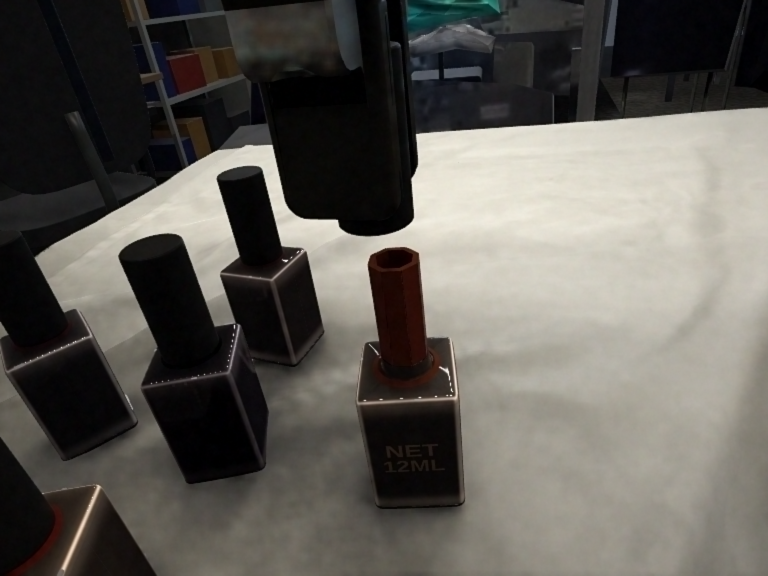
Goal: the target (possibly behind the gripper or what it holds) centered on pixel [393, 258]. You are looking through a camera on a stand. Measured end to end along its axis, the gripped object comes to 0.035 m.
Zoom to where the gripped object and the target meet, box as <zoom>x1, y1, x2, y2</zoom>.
<zoom>310, 170, 440, 300</zoom>
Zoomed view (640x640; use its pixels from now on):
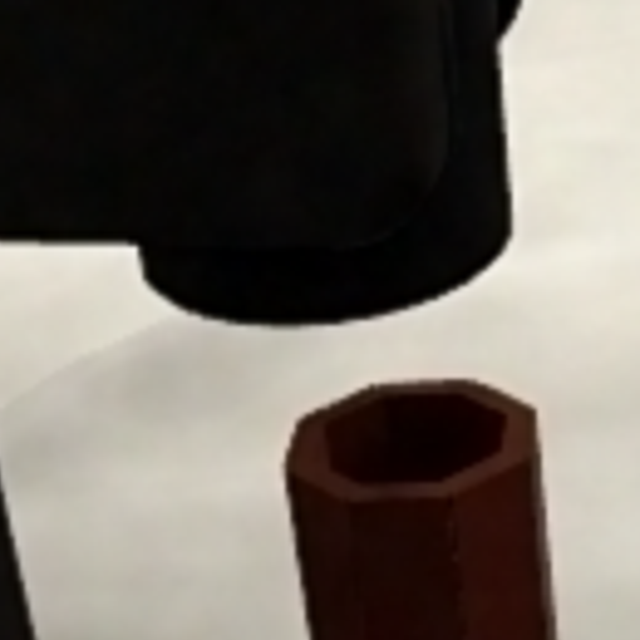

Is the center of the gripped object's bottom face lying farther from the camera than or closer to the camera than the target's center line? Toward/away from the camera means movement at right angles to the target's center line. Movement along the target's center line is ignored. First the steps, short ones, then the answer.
Lower end at (327, 246), target at (411, 436)
Gap along the axis ≈ 11.6 mm
Pushed straight on, it lands at (357, 471)
Its miss has a component of 27.8 px closer to the camera
Scale that way ≈ 9.88 px/mm
Offset = 27.8 / 9.88 = 2.8 mm
Answer: Closer
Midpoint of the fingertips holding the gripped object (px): (224, 95)
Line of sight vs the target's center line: 62 degrees
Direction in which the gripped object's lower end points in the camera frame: [0.10, 0.85, 0.52]
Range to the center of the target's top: 12.0 cm
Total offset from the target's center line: 3.9 mm
